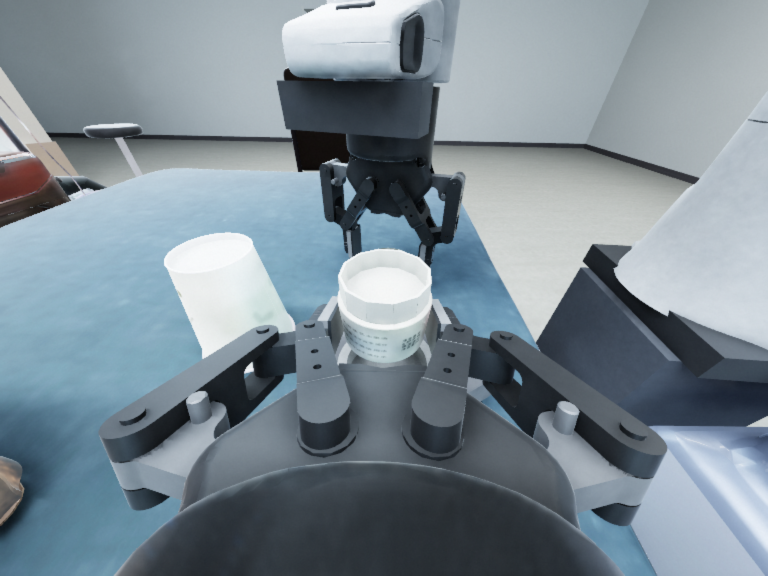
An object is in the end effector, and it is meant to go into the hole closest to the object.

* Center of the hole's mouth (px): [386, 361]
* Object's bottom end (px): [384, 330]
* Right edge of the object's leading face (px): [423, 331]
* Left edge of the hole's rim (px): [347, 360]
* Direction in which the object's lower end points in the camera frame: [-0.01, 0.78, 0.63]
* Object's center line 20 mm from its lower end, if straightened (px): [384, 306]
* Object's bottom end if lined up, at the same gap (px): [387, 335]
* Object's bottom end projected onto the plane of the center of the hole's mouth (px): [383, 356]
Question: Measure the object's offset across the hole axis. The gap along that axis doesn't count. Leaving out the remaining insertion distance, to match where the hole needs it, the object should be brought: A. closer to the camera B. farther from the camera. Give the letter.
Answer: A
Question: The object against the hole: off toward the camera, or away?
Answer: away
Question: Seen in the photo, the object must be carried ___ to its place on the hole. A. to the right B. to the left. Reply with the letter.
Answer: A
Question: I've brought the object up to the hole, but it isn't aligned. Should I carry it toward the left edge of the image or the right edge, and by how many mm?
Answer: The right edge, 2.2 mm
